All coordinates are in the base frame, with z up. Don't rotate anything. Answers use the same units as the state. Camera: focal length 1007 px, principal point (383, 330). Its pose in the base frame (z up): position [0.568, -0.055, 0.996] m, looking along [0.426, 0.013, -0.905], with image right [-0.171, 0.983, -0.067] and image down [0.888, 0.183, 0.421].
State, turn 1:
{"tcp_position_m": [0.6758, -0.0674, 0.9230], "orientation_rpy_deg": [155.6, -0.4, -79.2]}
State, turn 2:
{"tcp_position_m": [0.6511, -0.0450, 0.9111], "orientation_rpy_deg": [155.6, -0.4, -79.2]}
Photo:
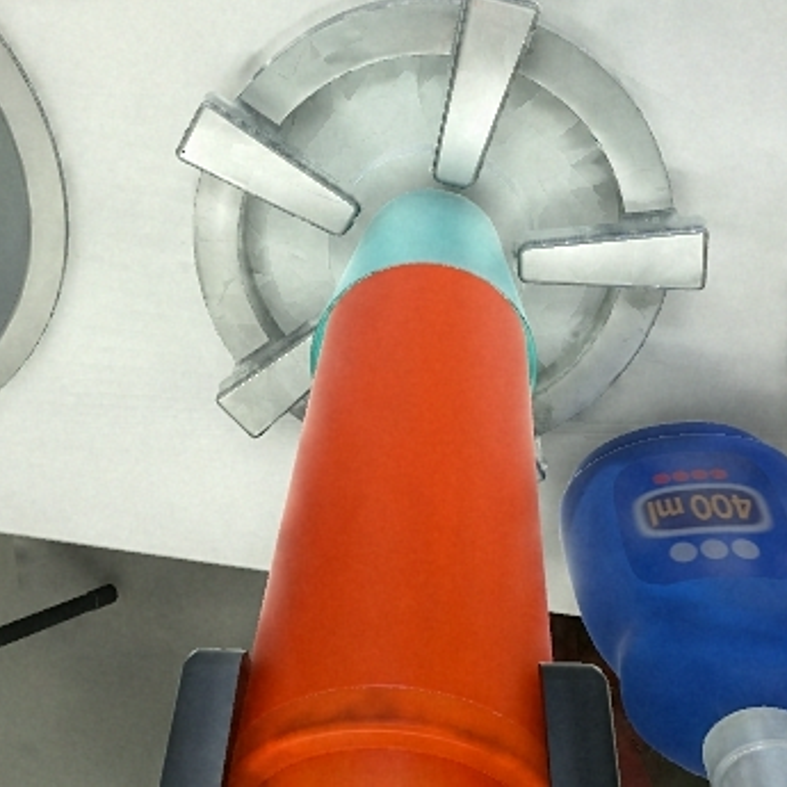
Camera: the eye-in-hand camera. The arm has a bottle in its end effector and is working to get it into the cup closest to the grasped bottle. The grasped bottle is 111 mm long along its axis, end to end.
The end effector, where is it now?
[0.6511, -0.0450, 0.9111]
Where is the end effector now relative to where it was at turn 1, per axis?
[-0.0247, 0.0224, -0.0119]
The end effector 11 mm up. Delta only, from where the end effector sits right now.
[0.0000, 0.0000, 0.0110]
